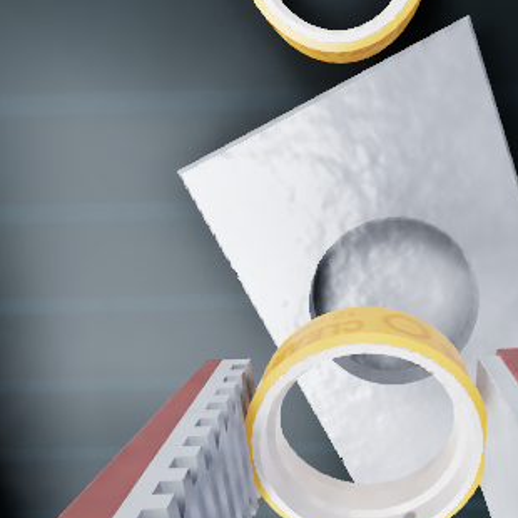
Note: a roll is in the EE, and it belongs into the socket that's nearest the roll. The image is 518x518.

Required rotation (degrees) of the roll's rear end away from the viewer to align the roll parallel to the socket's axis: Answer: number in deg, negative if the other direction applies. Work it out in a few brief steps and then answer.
Leading end at (367, 408)
10 mm back along its center line: (367, 440)
If it were straight, that would be at (367, 440)
The difference has a component of 0.1 px away from the viewer
At about 5.98 px/mm, that's 0.1 / 5.98 = 0.0 mm
Its rear end leans asin(0.0 / 10) = 0° that way
Answer: 0
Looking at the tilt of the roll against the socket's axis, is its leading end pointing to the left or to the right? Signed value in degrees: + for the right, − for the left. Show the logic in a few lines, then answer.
Leading end at (367, 408)
10 mm back along its center line: (367, 440)
If it were straight, that would be at (367, 440)
The difference has a component of 0.5 px to the right
At about 6.92 px/mm, that's 0.5 / 6.92 = 0.1 mm
Its rear end leans asin(0.1 / 10) = 1° that way, so its leading end points to the left
Answer: -1
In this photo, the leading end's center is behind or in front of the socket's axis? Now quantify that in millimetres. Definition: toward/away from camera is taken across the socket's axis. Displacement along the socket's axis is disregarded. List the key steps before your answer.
Leading end at (367, 408), socket at (394, 307)
Gap along the axis ≈ 30.7 mm
Pushed straight in, it lands at (367, 344)
Its miss has a component of 34.9 px away from the viewer
Scale that way ≈ 4.51 px/mm
Offset = 34.9 / 4.51 = 7.7 mm
Answer: Behind, 7.7 mm
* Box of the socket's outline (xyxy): [308, 217, 478, 384]
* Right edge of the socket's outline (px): (479, 300)
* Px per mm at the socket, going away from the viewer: 4.7
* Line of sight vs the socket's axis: 16°
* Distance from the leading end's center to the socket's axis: 9.9 mm
